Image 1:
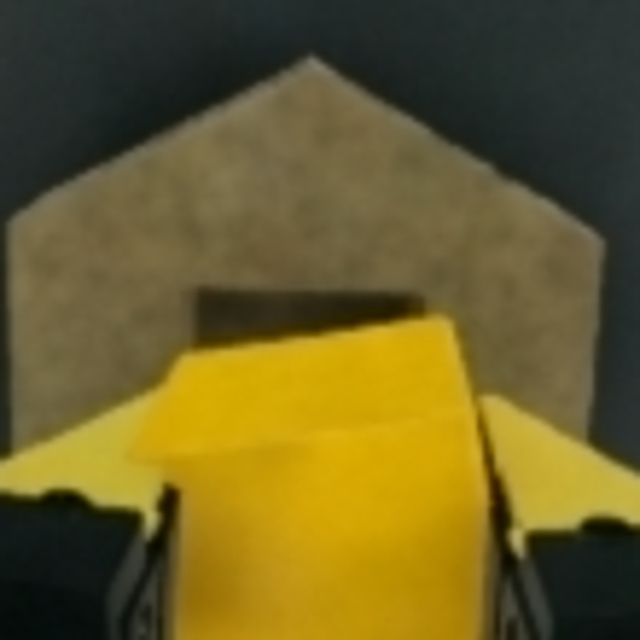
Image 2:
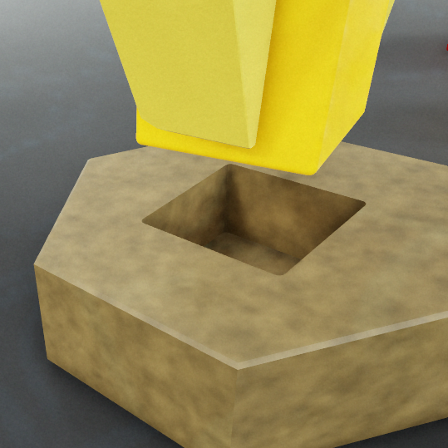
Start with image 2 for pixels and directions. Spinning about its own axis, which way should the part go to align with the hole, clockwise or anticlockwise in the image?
It should go clockwise.
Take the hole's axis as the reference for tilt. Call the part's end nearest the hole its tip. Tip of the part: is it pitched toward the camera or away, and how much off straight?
Toward, 3.0°
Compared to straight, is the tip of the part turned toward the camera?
Yes
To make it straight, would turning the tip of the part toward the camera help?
No
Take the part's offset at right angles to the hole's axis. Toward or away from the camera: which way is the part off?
Toward the camera
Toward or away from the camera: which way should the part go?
Away from the camera
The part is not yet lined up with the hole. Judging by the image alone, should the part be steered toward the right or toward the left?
Toward the right
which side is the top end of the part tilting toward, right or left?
right
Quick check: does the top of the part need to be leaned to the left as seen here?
Yes.
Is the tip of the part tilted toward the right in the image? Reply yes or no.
no
